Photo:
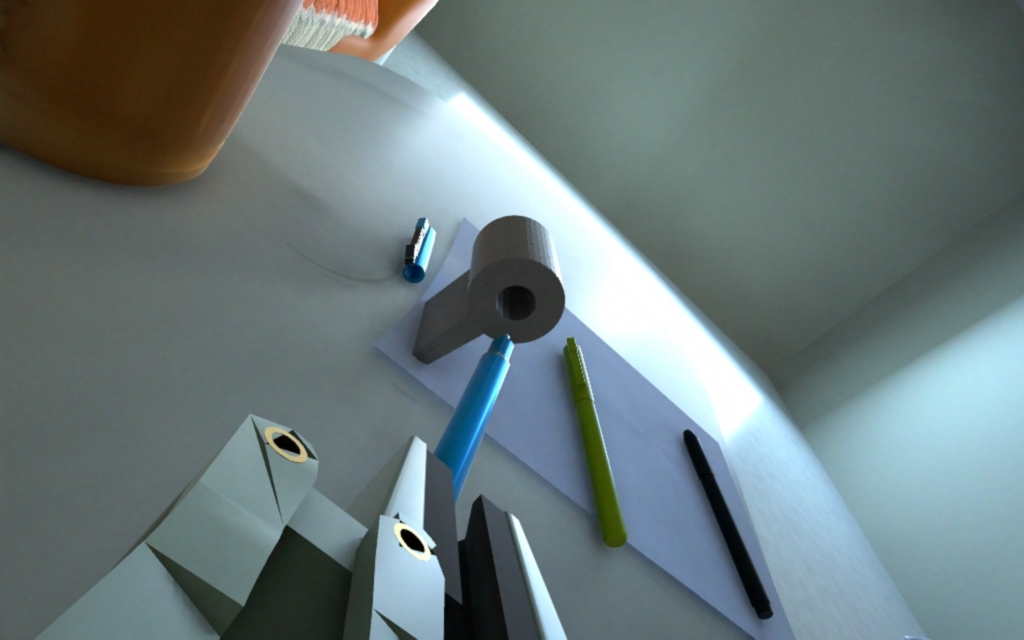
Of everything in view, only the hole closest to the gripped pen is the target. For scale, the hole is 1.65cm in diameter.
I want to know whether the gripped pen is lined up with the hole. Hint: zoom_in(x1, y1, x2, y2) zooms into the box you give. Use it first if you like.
zoom_in(430, 240, 600, 410)
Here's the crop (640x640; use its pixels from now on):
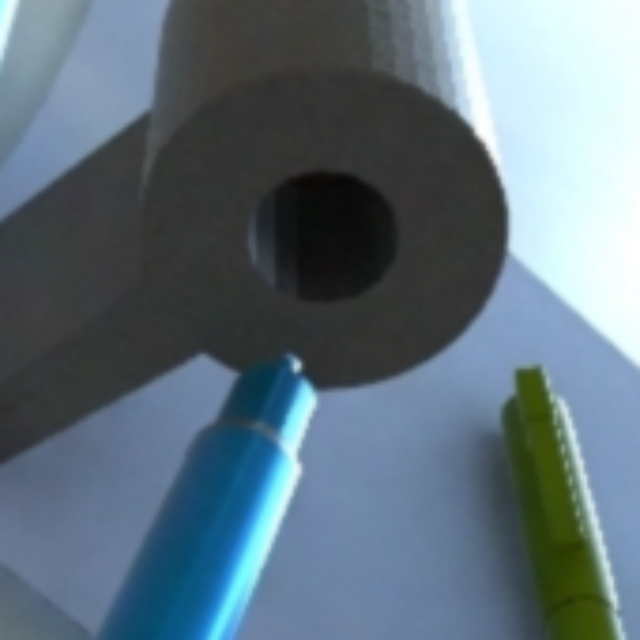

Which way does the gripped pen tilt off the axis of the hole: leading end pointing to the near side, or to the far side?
far side

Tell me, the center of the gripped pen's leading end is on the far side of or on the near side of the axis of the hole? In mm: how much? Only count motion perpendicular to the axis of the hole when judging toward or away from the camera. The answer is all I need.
far side, 8.9 mm

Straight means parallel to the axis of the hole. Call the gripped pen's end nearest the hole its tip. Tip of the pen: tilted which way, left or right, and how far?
11.6° to the right

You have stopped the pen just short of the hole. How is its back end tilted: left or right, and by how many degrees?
Left, 11.6°
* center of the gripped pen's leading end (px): (290, 362)
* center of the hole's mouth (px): (323, 238)
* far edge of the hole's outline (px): (324, 303)
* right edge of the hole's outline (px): (400, 236)
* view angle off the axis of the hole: 29.3°
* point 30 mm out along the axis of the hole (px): (329, 389)
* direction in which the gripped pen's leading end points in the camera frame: [0.19, -0.42, 0.89]
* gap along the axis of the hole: 11.2 mm
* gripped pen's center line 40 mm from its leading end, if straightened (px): (292, 601)
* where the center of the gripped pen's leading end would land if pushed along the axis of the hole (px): (290, 308)
